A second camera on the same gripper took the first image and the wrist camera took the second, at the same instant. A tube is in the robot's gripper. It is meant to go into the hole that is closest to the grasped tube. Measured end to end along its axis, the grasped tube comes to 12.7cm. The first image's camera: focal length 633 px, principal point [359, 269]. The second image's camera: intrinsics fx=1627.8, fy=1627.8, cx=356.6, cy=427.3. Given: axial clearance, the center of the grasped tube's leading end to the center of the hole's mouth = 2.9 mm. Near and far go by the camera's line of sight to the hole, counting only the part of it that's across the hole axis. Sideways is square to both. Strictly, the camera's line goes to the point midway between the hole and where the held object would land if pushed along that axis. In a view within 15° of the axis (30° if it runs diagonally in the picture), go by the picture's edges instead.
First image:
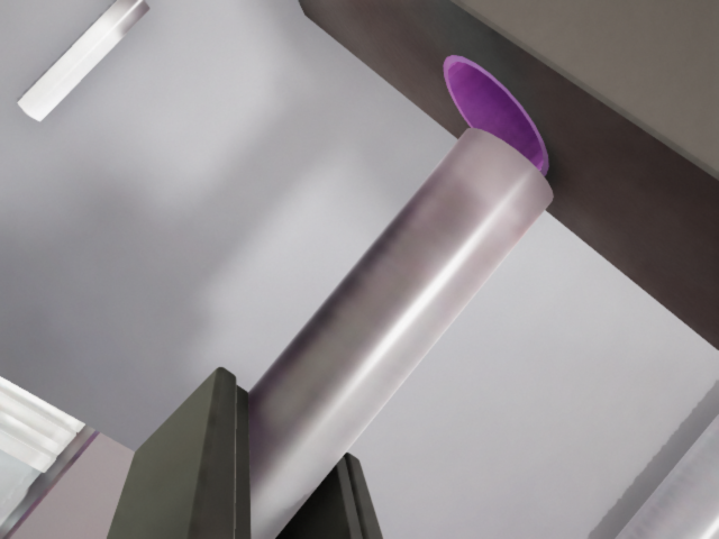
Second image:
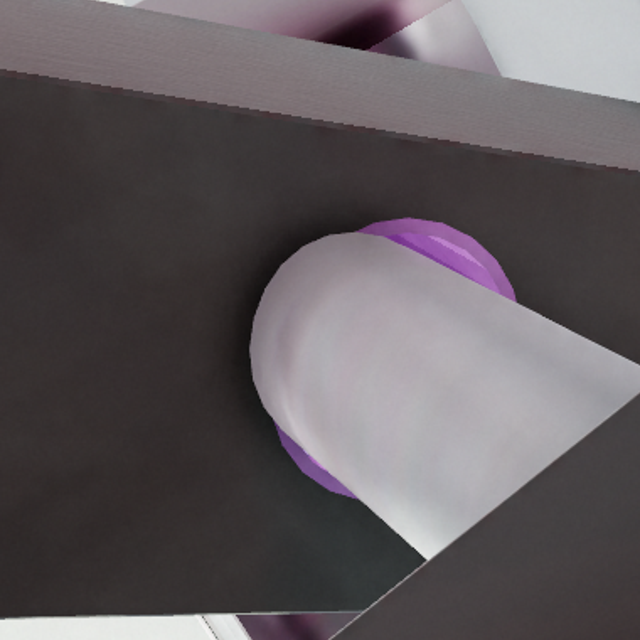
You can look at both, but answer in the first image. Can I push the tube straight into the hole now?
No. Tilt the tube's rear end 9° up in the image, pivoting on its leading end. Move the tube 8 mm up in the image. Then guide it straight in.
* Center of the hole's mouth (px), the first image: [494, 119]
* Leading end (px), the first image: [513, 160]
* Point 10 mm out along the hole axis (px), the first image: [454, 154]
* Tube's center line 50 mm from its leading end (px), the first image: [339, 371]
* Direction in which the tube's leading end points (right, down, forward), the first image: [0.64, -0.77, 0.04]
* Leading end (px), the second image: [351, 342]
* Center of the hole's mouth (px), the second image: [401, 364]
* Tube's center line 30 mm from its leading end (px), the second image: [505, 447]
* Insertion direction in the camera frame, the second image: [-0.46, -0.38, 0.80]
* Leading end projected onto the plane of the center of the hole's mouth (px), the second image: [336, 331]
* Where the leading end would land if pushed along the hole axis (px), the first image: [524, 150]
